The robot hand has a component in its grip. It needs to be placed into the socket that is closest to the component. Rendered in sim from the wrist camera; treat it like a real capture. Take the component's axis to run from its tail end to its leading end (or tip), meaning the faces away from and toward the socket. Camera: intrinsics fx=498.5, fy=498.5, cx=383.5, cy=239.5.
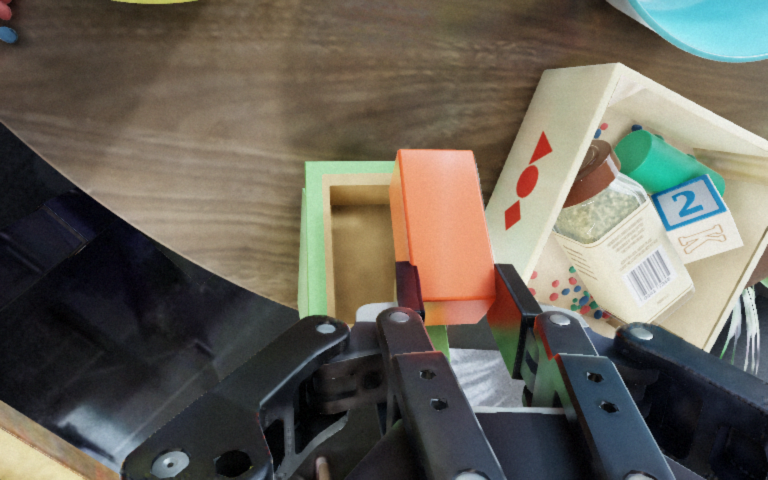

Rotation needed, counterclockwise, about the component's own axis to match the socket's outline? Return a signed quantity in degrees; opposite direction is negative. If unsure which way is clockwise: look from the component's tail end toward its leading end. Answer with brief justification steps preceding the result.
Across its leading end, its midline runs from x=394, y=254 to x=465, y=252
Matched to the socket, that would run from x=394, y=254 to x=465, y=252
So it's rolled about 0°
Answer: 0
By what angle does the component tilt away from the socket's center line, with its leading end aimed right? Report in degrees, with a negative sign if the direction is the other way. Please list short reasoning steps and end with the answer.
Leading end at x=430, y=253
20 mm back along its center line: x=442, y=230
If it were straight, that would be at x=441, y=230
The difference has a component of 1.4 px right
At about 2.75 px/mm, that's 1.4 / 2.75 = 0.5 mm
Its tail end leans asin(0.5 / 20) = 1° that way, so its leading end points left
Answer: -1
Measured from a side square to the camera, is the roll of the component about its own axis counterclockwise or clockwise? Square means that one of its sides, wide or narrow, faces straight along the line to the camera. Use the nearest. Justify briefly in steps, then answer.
Across its leading end, its midline runs from x=394, y=254 to x=465, y=252
Square to the camera, that would run from x=398, y=236 to x=462, y=270
So it's rolled about 32° counterclockwise
Answer: Counterclockwise
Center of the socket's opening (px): x=370, y=249
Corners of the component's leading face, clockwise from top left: x=388, y=189, x=454, y=189, x=477, y=324, x=401, y=327
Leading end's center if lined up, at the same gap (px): x=370, y=248
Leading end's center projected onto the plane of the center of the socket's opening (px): x=430, y=254
